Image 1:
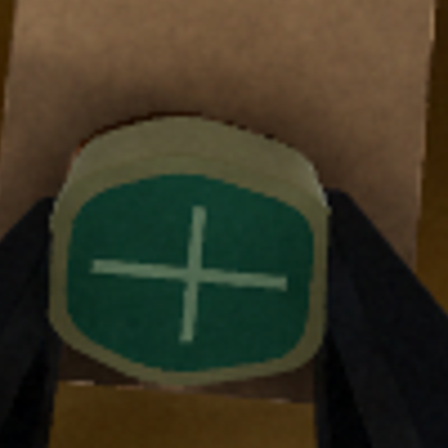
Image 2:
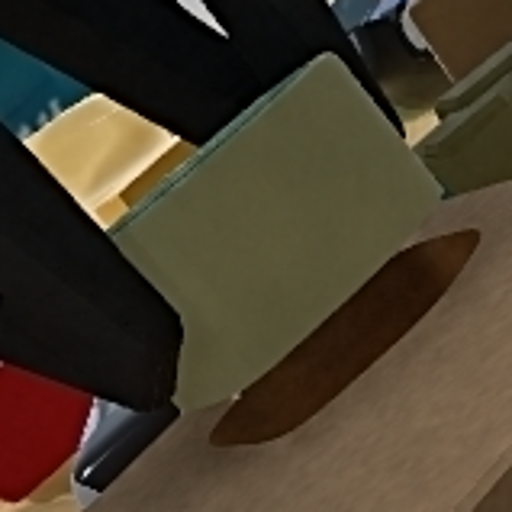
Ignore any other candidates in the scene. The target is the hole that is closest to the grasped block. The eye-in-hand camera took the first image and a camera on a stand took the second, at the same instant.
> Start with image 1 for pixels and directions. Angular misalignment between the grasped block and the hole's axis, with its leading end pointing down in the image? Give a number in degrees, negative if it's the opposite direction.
-5
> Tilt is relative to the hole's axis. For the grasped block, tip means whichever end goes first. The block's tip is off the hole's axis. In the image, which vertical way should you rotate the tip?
Down
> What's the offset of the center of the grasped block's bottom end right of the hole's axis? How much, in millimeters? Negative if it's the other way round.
0.6
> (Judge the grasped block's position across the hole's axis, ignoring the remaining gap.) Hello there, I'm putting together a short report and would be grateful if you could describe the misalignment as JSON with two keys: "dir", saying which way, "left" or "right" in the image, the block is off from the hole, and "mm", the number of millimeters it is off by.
{"dir": "right", "mm": 0.6}
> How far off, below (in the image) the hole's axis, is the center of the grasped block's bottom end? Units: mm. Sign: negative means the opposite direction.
-0.6
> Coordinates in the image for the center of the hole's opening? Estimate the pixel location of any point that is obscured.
[185, 213]
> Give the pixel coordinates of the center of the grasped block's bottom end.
[190, 218]
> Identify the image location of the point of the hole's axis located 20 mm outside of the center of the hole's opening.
[184, 263]
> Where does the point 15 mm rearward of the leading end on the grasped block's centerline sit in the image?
[189, 269]
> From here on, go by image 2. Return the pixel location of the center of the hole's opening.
[346, 335]
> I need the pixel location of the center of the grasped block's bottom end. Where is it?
[314, 298]
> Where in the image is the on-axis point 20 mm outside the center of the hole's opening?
[209, 160]
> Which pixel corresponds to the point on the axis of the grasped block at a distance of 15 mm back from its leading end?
[203, 168]
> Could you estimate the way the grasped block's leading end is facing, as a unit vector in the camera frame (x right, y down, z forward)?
[0.60, 0.72, 0.34]
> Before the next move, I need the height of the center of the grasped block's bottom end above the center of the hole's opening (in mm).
4.8 mm
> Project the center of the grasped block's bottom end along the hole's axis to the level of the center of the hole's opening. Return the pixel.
[346, 338]
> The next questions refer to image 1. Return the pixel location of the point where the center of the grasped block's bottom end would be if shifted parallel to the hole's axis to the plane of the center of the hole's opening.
[190, 208]
